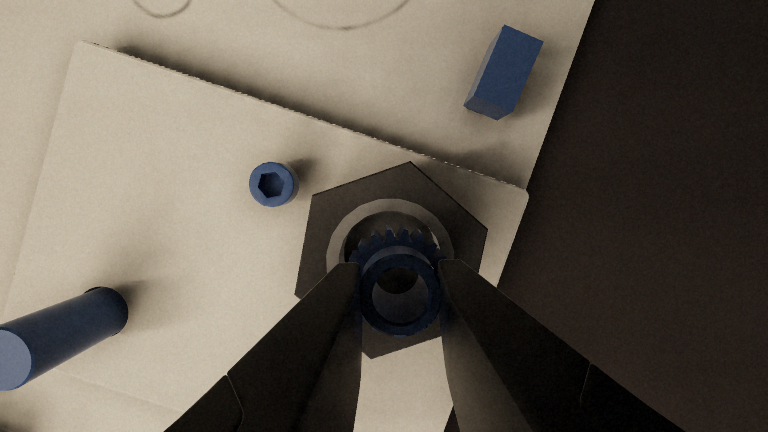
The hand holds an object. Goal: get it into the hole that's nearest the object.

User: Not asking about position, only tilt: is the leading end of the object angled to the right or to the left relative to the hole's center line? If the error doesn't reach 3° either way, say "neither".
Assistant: neither
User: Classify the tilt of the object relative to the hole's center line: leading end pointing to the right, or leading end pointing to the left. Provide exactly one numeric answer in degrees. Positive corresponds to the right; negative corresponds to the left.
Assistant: -1
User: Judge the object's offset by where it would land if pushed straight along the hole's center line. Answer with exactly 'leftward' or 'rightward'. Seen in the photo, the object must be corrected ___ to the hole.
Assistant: leftward
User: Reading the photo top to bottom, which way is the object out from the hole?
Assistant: Toward the bottom
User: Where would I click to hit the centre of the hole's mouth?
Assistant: (390, 262)
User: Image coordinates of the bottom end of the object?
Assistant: (396, 272)
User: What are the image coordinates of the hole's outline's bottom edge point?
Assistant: (390, 313)
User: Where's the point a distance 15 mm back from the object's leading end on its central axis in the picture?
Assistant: (399, 288)
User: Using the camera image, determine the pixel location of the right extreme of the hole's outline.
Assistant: (442, 262)
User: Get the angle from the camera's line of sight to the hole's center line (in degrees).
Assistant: 11
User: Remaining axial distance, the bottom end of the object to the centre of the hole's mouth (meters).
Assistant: Unclear when looking along the axis: about 0.0000 to 0.0090 m. A look from the side would settle it.
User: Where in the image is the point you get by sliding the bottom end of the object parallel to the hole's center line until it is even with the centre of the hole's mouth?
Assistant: (396, 270)
